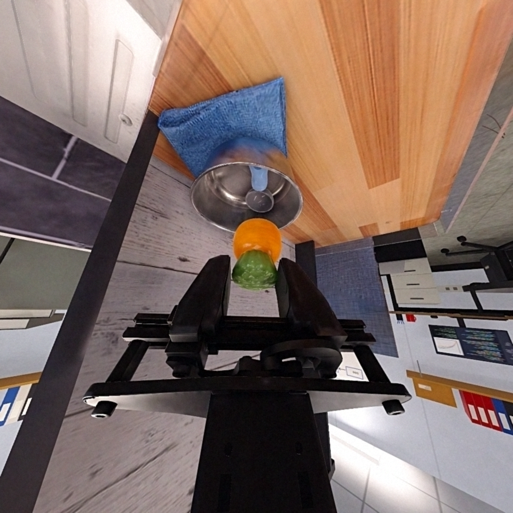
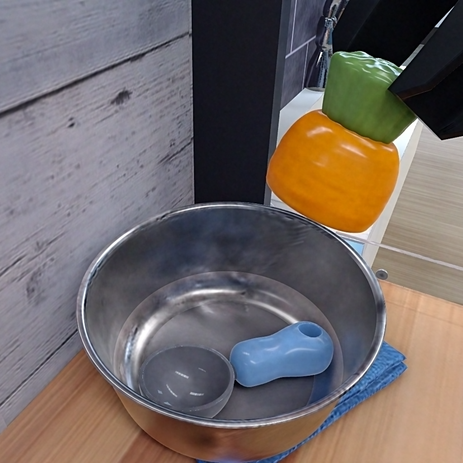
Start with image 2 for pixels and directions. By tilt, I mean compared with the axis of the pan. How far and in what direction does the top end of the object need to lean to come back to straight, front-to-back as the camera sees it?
12° toward the camera
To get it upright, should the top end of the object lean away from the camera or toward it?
toward
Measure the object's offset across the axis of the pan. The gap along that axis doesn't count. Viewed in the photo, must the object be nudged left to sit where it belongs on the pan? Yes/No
Yes
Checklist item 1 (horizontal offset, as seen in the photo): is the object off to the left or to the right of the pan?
Right
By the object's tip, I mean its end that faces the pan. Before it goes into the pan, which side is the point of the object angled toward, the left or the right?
It's angled toward the left.
